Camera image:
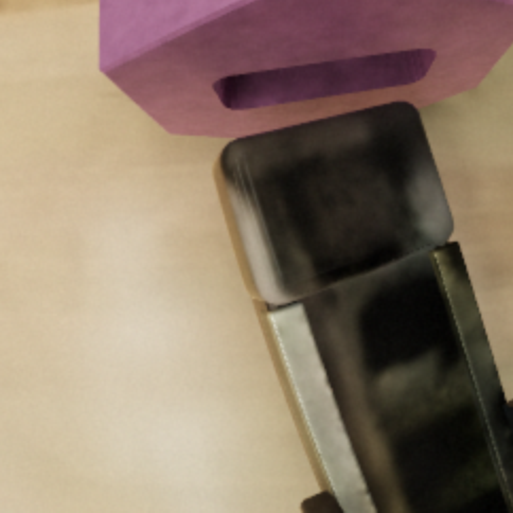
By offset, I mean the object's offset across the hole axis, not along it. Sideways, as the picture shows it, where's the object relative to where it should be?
Too far left

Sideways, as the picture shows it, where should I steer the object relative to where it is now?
Further right

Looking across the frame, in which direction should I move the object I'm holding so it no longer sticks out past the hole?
To the right.

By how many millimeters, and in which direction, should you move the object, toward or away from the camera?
4.0 mm away from the camera

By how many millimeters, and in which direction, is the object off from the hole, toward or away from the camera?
4.0 mm toward the camera

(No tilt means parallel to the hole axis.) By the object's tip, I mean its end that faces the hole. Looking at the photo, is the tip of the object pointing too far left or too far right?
It's pointing too far left.

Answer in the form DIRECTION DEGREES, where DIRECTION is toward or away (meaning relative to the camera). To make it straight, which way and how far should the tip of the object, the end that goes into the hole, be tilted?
away 5

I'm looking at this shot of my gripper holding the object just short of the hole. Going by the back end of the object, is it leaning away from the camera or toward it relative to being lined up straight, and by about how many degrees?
Away from the camera, 5°

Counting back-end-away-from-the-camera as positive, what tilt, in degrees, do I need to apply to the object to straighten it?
-5 degrees
